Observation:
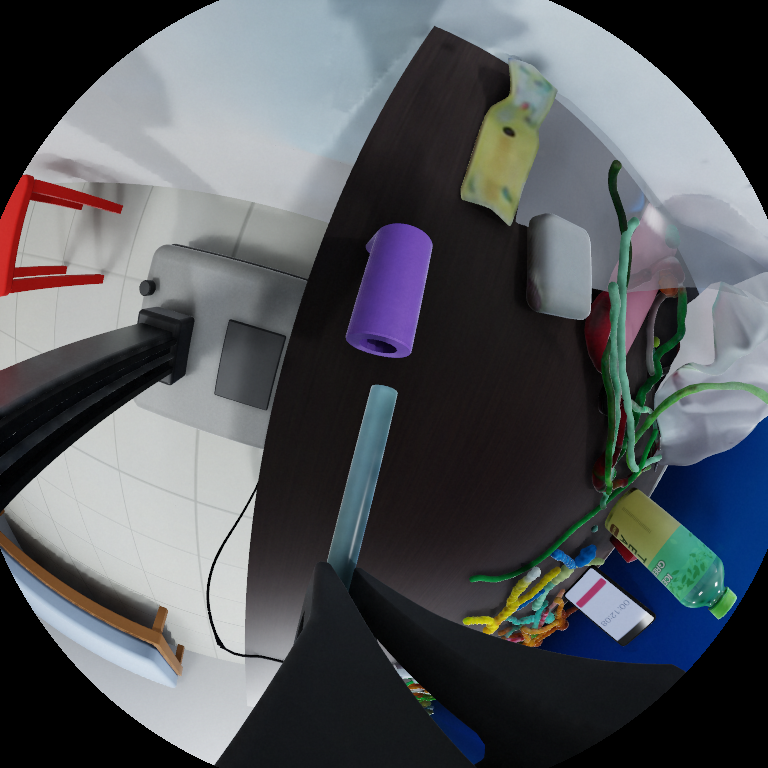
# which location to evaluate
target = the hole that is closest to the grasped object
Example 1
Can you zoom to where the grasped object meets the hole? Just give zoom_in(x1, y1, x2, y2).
zoom_in(300, 290, 480, 470)
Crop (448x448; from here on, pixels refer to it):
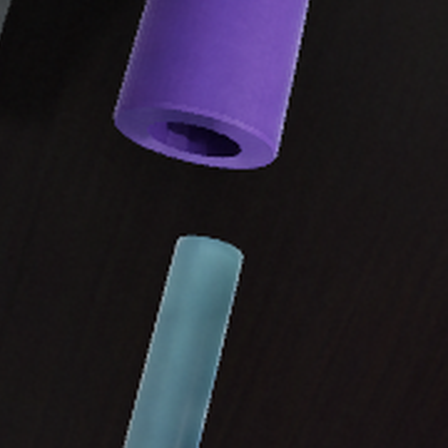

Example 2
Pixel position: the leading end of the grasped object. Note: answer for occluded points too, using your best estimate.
(210, 249)

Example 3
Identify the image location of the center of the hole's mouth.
(194, 140)

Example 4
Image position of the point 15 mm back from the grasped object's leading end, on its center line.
(178, 377)

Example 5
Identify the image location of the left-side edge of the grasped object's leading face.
(177, 240)

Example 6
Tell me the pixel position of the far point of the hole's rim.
(192, 153)

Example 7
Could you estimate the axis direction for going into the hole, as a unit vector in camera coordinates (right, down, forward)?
[0.22, -0.96, 0.17]

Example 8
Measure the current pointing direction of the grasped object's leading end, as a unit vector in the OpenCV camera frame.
[0.23, -0.92, 0.33]

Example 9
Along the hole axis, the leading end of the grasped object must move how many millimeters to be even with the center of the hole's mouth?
12.7 mm

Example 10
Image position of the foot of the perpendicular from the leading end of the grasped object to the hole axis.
(169, 242)

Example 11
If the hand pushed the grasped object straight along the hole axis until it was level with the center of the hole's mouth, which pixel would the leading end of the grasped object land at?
(233, 144)

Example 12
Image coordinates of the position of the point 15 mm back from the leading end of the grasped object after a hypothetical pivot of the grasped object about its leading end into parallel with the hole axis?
(180, 378)

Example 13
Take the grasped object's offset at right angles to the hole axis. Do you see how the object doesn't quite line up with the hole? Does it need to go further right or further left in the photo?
It needs to go further left.

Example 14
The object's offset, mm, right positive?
4.7 mm

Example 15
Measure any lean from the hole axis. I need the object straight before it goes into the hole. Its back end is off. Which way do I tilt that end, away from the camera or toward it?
Away from the camera.

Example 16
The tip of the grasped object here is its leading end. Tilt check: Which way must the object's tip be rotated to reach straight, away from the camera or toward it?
The tip must be rotated 9° toward the camera.
